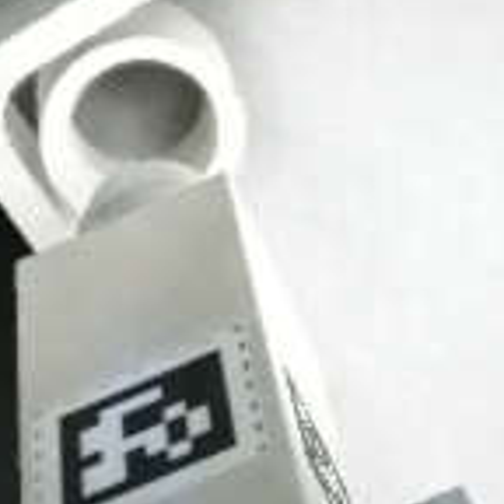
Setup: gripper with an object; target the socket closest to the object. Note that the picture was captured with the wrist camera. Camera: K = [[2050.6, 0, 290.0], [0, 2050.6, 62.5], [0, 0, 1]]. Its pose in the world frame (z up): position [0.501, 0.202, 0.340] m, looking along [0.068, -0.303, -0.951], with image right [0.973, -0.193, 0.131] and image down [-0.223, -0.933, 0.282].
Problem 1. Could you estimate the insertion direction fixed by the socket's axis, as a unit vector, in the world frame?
[0.00, 0.00, -1.00]

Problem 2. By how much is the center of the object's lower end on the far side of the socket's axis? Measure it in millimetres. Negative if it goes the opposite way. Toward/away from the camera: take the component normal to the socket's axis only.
2.6

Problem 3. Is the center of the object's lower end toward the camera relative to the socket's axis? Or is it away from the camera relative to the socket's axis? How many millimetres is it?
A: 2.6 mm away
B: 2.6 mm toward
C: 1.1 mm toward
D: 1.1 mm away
A

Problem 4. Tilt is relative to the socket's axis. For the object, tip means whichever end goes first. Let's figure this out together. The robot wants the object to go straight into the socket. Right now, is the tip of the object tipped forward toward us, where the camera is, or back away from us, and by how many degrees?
Forward toward us, 6 degrees.

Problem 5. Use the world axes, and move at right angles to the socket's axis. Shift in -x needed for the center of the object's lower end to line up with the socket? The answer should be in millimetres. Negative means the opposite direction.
-0.9

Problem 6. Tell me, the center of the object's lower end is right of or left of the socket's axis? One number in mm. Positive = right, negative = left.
-0.8

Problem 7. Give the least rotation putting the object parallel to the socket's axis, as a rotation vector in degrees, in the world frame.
[-6, 1, 0]
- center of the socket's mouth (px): [142, 133]
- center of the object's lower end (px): [153, 219]
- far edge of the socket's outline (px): [156, 204]
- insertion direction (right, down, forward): [-0.13, -0.28, 0.95]
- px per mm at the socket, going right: 6.3
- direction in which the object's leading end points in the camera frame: [-0.13, -0.38, 0.92]
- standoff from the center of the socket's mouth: 31.5 mm
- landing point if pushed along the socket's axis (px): [140, 149]
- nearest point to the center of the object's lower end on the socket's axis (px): [156, 202]
